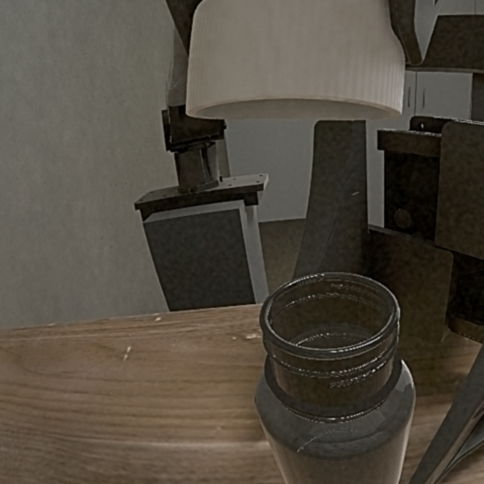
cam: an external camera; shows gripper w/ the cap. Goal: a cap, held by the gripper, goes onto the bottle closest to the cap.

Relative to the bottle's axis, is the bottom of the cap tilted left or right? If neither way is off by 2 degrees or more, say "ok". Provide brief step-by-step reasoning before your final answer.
Bottom at (293, 111)
10 mm back along its center line: (297, 58)
If it were straight, that would be at (292, 57)
The difference has a component of 4.5 px right
At about 5.82 px/mm, that's 4.5 / 5.82 = 0.8 mm
Its back end leans asin(0.8 / 10) = 5° that way, so its bottom points left
Answer: Left
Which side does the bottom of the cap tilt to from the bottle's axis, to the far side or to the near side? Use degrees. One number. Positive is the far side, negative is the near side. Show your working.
If it were straight, the cap would be seen about 88° from end-on
It's seen about 96° from end-on
Its back end leans 96 - 88 = 8° to the far side, so its bottom points to the near side
Answer: -8
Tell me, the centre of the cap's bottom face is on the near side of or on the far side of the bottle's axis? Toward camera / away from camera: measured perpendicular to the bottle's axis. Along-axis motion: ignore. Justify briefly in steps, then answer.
Bottom at (293, 111), bottle at (328, 305)
Gap along the axis ≈ 43.3 mm
Pushed straight on, it lands at (308, 313)
Its miss has a component of 5.9 px to the near side
Scale that way ≈ 2.51 px/mm
Offset = 5.9 / 2.51 = 2.4 mm
Answer: Near side
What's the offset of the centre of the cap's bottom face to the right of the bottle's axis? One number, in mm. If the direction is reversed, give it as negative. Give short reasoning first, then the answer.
Bottom at (293, 111), bottle at (328, 305)
Gap along the axis ≈ 43.3 mm
Pushed straight on, it lands at (308, 313)
Its miss has a component of 20.7 px left
Scale that way ≈ 4.33 px/mm
Offset = 20.7 / 4.33 = 4.8 mm
Answer: -4.8
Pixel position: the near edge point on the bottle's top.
(335, 354)
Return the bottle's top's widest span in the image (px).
142
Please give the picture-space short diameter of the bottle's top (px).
83
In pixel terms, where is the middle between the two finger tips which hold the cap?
(301, 56)
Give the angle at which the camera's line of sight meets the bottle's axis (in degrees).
55
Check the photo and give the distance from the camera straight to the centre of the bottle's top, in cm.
7.9 cm
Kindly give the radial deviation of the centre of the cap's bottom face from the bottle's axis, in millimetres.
5.3
